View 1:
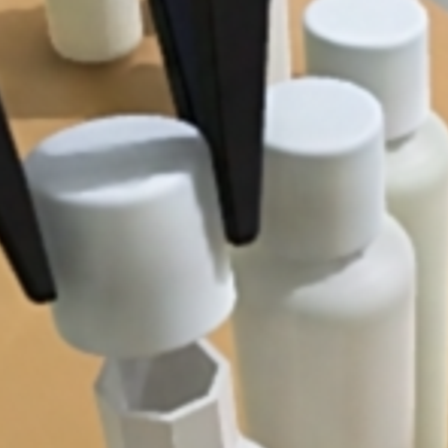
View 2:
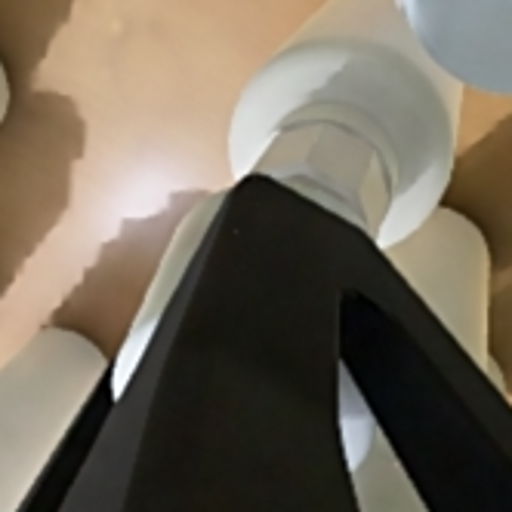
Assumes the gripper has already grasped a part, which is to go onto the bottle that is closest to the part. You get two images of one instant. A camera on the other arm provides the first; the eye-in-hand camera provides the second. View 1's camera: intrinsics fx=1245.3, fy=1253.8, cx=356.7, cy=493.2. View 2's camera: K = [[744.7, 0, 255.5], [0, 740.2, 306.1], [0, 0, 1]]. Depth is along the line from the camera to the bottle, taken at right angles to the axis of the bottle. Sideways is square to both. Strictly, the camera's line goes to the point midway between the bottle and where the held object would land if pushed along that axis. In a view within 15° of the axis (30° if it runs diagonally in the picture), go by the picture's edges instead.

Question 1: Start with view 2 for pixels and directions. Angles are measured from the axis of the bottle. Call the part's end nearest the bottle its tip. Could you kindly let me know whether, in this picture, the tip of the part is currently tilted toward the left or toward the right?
The tip is tilted toward the left.
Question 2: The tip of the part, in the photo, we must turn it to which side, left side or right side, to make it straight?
right
